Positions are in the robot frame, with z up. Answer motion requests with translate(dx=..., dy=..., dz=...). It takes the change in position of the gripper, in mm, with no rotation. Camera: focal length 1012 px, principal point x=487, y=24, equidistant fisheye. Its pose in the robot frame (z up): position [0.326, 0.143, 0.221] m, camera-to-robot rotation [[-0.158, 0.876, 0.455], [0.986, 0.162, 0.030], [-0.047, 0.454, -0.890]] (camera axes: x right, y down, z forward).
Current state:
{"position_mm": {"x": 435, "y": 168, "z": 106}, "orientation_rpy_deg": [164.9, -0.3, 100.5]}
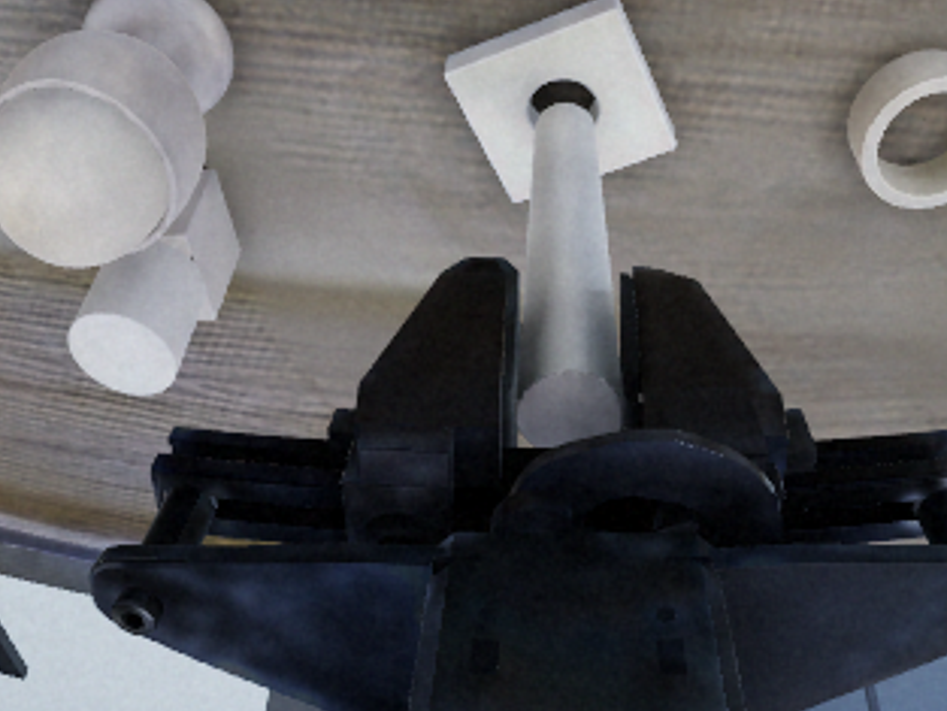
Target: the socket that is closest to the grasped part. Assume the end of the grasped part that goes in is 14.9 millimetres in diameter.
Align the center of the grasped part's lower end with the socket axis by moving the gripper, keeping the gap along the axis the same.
translate(dx=-3, dy=-1, dz=0)
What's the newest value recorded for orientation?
[164.9, -0.3, 100.5]
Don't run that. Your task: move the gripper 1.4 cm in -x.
translate(dx=-14, dy=0, dz=0)
